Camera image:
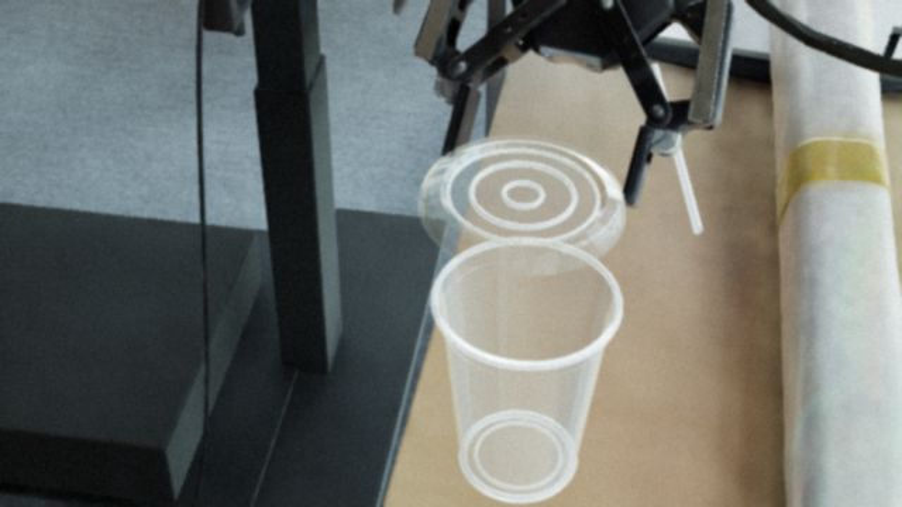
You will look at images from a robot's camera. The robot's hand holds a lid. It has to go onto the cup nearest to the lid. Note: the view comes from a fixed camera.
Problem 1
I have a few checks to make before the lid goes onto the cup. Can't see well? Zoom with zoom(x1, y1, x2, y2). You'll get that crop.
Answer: zoom(360, 90, 770, 500)
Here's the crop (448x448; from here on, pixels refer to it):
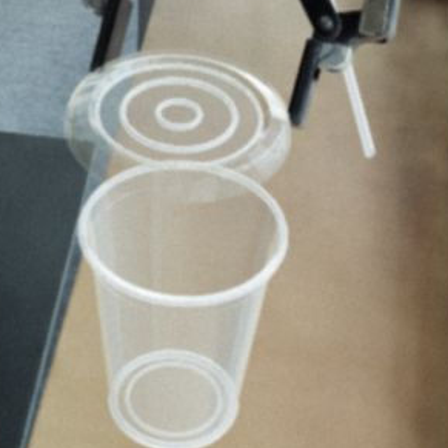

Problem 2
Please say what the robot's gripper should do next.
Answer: Move the lid 0.005 m to the right and 0.010 m nearer to the camera. Then slide it straight on.

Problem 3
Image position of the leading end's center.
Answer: (177, 129)

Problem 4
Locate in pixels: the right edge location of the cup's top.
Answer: (288, 232)

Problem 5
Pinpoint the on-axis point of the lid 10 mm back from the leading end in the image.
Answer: (178, 110)

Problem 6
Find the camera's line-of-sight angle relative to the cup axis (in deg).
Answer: 47

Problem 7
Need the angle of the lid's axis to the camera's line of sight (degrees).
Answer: 52

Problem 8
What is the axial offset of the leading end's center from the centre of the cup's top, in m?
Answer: 0.047

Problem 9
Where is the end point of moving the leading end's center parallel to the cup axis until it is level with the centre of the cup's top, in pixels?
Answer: (173, 210)
